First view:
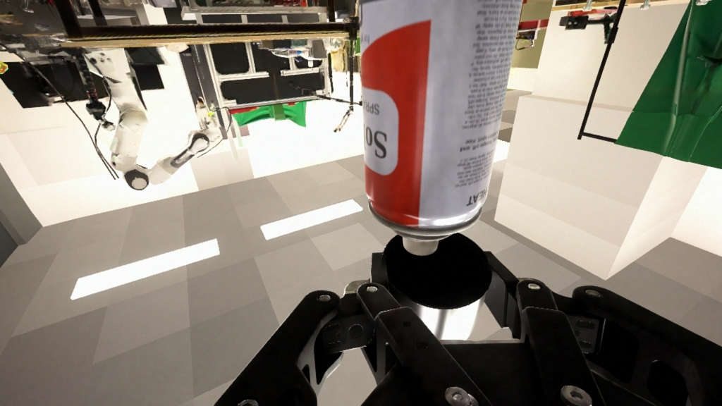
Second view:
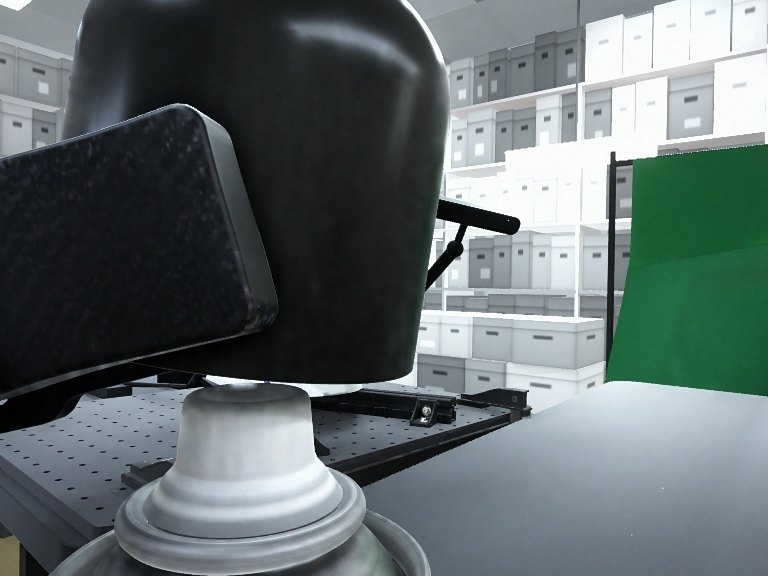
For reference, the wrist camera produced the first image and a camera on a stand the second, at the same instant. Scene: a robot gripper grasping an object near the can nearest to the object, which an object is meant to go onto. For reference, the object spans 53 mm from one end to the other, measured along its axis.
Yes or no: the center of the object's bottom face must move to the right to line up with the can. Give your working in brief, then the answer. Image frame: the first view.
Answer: Leading end at [435, 261], can at [420, 245]
Gap along the axis ≈ 6.2 mm
Pushed straight on, it lands at [436, 251]
Its miss has a component of 16.3 px to the right
Scale that way ≈ 2.1 px/mm
Offset = 16.3 / 2.1 = 7.8 mm
Final answer: No

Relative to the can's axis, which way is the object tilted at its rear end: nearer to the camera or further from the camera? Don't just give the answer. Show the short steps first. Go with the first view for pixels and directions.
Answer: Leading end at [435, 261]
50 mm back along its center line: [426, 318]
If it were straight, that would be at [428, 329]
The difference has a component of 10.0 px further from the camera
At about 1.4 px/mm, that's 10.0 / 1.4 = 7.1 mm
Its rear end leans asin(7.1 / 50) = 8° that way, so its leading end points nearer to the camera
Final answer: Further

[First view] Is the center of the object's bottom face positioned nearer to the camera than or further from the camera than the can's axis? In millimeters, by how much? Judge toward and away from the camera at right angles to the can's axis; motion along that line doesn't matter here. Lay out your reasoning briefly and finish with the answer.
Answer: The first view: leading end at [435, 261], can at [420, 245]
The second view: leading end at [237, 340], can at [248, 391]
Let g be the gap along the axis, d the offset away from the first view's camera, and s the offset to the right in the first view
s ≈ 7.8 mm
In the first view it looks 6.9 mm out along the axis: 0.8 g - 0.59 d + 0.02 s = 6.9
In the second view it looks -1.7 mm across the axis (right is positive): 0.99 d + 0.15 s = -1.7
Solving: g = 6.3 mm, d = -2.9 mm
Final answer: Nearer, 2.9 mm

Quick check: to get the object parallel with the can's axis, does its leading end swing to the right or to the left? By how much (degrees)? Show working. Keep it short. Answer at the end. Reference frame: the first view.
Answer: Leading end at [435, 261]
50 mm back along its center line: [426, 318]
If it were straight, that would be at [428, 329]
The difference has a component of 2.7 px to the left
At about 1.78 px/mm, that's 2.7 / 1.78 = 1.5 mm
Its rear end leans asin(1.5 / 50) = 2° that way, so its leading end points to the right
Final answer: Left, 2°
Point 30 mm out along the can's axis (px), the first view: [417, 290]
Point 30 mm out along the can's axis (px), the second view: [252, 170]
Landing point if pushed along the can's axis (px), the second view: [237, 381]

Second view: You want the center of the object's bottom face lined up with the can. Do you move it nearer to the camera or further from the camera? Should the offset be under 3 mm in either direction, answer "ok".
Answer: Nearer

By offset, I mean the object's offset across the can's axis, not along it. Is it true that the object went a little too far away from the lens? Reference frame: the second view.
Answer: Yes

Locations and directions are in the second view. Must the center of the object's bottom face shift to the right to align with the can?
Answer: Yes

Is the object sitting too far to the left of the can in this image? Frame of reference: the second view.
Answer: Yes
